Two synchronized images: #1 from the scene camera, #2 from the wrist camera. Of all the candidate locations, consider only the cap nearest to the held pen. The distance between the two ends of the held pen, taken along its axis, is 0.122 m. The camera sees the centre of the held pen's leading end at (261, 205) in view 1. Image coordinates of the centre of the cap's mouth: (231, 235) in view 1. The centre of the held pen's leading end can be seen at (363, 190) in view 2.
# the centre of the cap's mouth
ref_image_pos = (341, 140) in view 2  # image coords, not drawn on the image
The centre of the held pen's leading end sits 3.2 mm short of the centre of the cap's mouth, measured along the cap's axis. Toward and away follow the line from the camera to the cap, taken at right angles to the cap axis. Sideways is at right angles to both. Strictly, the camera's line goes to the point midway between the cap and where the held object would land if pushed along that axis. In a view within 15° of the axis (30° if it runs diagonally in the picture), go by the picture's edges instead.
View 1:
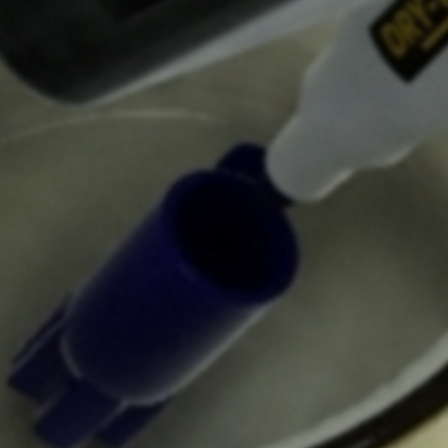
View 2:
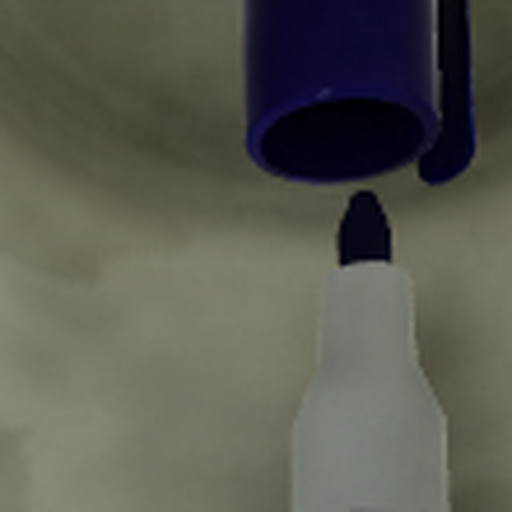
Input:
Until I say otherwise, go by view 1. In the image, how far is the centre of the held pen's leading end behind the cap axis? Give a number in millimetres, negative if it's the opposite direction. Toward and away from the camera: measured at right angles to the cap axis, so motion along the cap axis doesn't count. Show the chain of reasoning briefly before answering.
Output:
View 1: leading end at (261, 205), cap at (231, 235)
View 2: leading end at (363, 190), cap at (341, 140)
Let g be the gap along the axis, d the offset away from view 1's camera, and s the offset to the right in view 1
s ≈ 0.0 mm
In view 1 it looks 4.2 mm out along the axis: 0.66 g + 0.75 d = 4.2
In view 2 it looks 3.9 mm out along the axis: 0.9 g + 0.36 d + 0.26 s = 3.9
Solving: g = 3.2 mm, d = 2.8 mm
Answer: 2.8
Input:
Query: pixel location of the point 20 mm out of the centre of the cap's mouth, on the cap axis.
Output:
(329, 138)
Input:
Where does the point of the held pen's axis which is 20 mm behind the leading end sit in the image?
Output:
(360, 107)
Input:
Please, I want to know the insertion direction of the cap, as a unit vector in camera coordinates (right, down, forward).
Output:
[-0.54, 0.46, 0.71]
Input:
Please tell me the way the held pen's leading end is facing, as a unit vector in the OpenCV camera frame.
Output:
[-0.54, 0.45, 0.71]
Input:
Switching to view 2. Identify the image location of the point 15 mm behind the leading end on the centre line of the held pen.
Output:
(367, 372)
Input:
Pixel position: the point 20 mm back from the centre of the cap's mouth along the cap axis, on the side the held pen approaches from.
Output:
(347, 385)
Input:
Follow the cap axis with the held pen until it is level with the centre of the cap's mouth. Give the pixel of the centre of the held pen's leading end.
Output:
(362, 151)
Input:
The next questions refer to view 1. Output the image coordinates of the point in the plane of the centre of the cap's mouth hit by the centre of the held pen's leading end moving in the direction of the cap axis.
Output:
(246, 220)
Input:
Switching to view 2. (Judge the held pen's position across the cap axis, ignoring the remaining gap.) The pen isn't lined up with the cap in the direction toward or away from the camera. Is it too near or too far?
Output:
Too far
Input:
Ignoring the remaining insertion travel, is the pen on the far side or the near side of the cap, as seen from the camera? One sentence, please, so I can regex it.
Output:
It is on the far side.
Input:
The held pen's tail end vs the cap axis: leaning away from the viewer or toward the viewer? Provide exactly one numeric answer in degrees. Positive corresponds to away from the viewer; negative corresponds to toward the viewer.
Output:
0
